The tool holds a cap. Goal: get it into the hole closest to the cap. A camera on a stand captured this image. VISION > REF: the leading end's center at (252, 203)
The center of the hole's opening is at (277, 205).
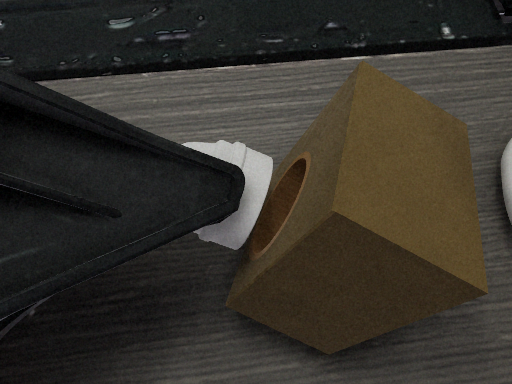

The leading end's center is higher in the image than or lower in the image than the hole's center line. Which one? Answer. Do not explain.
Lower
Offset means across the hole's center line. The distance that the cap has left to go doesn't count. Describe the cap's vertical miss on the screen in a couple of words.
Too far down
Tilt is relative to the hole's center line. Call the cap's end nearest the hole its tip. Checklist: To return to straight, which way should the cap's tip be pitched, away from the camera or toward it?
The tip should be pitched 1.6° toward the camera.
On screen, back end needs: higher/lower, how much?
Higher, 6.5°
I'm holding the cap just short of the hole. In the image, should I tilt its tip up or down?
Down
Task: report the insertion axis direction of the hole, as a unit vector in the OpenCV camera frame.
[0.87, 0.46, 0.15]
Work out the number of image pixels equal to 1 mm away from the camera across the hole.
0.6
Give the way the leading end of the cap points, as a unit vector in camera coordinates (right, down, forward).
[0.92, 0.36, 0.18]
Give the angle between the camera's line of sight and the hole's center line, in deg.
77.4
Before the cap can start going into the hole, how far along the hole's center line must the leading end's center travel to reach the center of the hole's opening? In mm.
8.3 mm
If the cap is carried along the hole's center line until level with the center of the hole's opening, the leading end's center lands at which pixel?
(273, 214)
